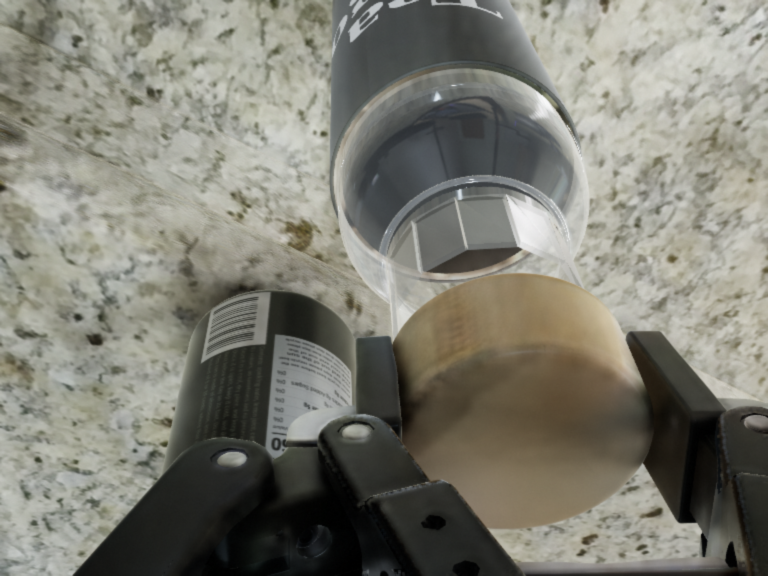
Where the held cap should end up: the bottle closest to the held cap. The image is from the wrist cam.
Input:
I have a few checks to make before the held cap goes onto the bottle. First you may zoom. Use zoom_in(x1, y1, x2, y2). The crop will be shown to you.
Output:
zoom_in(320, 130, 750, 560)
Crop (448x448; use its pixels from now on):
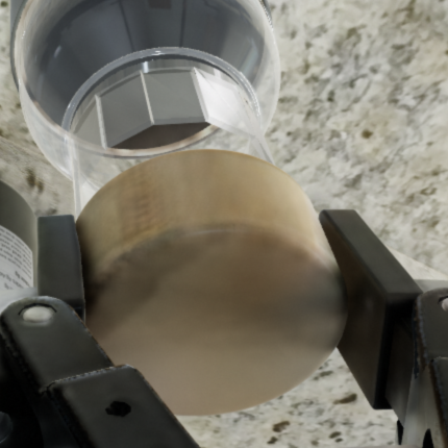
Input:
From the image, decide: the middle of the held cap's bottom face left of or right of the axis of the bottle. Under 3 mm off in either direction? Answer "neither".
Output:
neither
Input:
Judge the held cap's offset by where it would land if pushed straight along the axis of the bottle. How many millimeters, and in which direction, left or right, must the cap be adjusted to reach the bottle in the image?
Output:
1.0 mm, left
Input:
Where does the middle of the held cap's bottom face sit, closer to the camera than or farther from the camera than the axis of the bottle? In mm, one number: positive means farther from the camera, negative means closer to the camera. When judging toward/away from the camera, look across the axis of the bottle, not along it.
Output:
2.1
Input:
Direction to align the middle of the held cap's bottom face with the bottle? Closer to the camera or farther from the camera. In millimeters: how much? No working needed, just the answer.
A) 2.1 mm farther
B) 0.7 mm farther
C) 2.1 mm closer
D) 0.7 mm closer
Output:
C
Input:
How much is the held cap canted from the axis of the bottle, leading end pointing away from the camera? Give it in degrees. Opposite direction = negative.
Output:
1
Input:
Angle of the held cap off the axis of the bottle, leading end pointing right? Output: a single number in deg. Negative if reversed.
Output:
1
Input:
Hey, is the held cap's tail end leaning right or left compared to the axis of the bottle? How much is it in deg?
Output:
Left, 1°
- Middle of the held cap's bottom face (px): [192, 248]
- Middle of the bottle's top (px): [175, 201]
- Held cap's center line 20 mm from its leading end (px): [208, 321]
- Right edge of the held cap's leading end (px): [316, 221]
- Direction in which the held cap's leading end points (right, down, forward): [-0.03, -0.59, 0.81]
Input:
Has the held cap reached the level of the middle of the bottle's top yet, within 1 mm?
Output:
No
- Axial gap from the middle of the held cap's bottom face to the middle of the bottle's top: 12.7 mm
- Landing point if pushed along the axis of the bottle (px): [182, 207]
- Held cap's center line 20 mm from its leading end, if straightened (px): [210, 323]
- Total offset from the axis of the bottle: 2.3 mm
